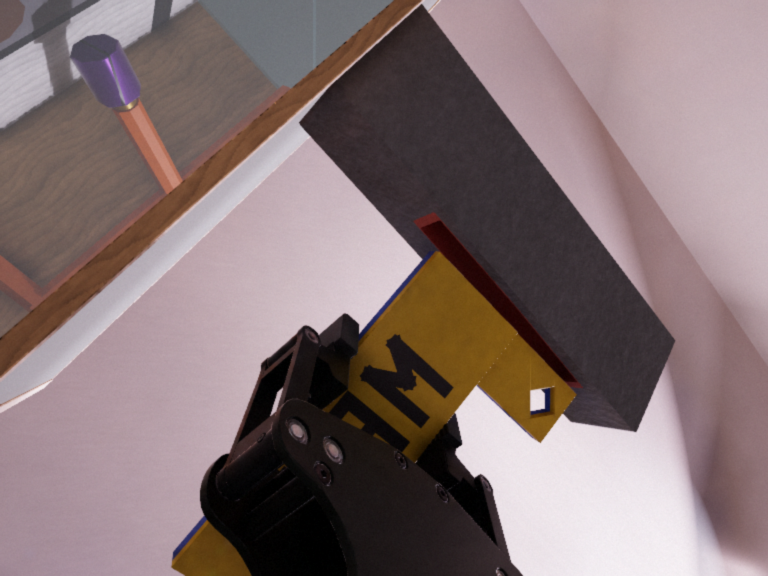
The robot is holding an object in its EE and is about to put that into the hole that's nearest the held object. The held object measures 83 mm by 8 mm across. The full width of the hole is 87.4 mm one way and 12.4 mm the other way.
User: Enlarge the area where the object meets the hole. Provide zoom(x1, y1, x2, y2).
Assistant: zoom(290, 90, 740, 540)
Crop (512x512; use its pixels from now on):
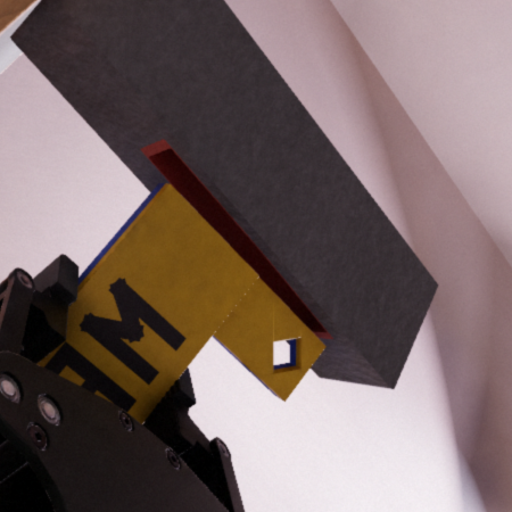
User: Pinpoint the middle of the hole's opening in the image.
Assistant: (243, 248)
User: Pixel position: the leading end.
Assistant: (248, 269)
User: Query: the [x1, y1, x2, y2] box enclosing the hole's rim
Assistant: [148, 150, 325, 331]
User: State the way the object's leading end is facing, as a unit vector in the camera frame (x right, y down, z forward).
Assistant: [0.64, -0.75, 0.15]
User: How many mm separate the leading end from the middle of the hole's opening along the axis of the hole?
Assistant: 6 mm
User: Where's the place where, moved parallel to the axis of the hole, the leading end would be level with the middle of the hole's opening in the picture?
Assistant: (256, 256)
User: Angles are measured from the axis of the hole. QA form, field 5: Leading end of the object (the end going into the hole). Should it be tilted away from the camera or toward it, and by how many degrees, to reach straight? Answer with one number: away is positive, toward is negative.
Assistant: 14°
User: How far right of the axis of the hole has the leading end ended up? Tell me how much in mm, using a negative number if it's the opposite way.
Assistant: 5
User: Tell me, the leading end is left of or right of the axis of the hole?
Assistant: right
